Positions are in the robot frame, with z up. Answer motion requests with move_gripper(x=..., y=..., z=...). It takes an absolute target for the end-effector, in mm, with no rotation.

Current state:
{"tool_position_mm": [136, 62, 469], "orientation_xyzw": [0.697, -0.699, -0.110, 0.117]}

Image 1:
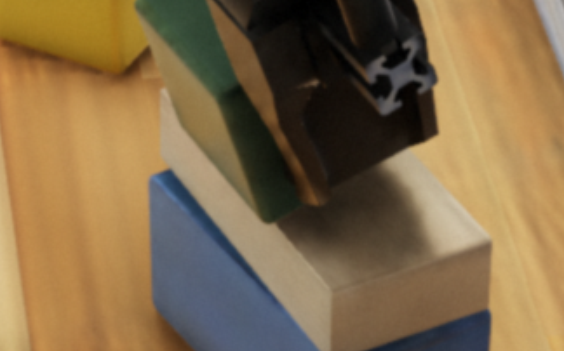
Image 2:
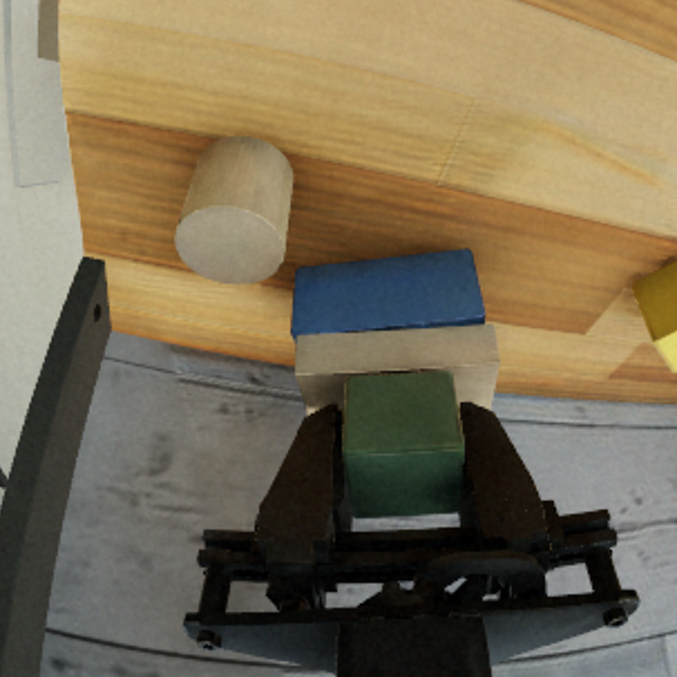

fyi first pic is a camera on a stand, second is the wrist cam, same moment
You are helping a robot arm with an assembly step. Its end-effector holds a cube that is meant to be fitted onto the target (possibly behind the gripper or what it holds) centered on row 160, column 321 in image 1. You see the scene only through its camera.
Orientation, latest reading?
[0.697, -0.699, -0.110, 0.117]
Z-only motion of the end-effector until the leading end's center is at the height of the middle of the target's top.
move_gripper(x=136, y=62, z=462)
